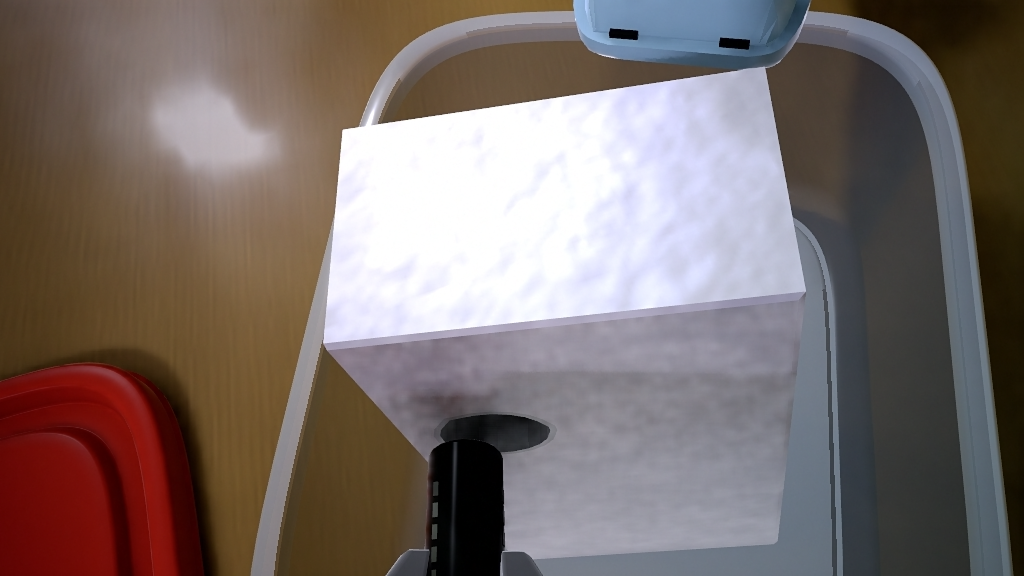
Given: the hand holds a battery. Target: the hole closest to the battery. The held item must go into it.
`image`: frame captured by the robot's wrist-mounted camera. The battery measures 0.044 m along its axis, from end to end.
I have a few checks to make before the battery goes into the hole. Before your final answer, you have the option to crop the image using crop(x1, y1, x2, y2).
crop(300, 256, 620, 576)
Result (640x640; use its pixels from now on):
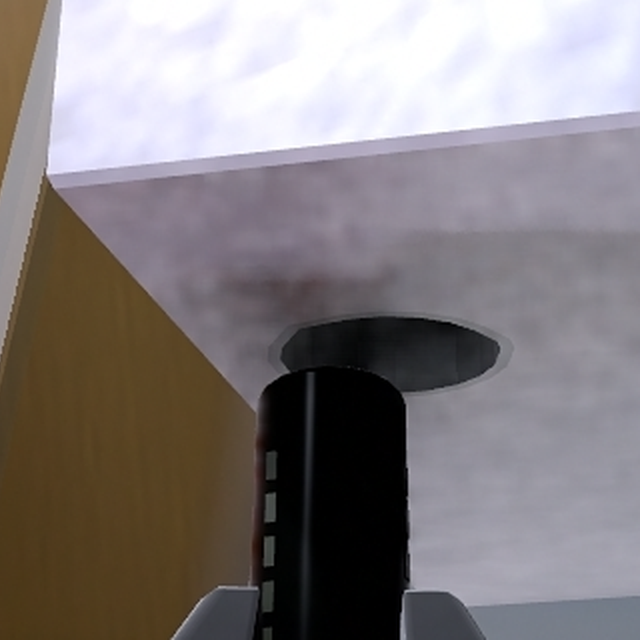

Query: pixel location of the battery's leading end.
(331, 383)

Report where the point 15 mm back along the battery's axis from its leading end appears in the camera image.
(329, 588)

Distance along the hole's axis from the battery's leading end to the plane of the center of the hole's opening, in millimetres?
1 mm

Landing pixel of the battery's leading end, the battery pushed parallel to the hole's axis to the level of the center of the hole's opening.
(331, 364)

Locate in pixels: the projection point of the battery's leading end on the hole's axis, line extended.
(387, 376)

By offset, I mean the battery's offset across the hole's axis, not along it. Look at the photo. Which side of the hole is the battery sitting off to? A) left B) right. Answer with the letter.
A

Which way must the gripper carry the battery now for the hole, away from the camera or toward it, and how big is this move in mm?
Toward the camera, 2 mm.

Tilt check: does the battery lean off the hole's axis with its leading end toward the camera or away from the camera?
Away
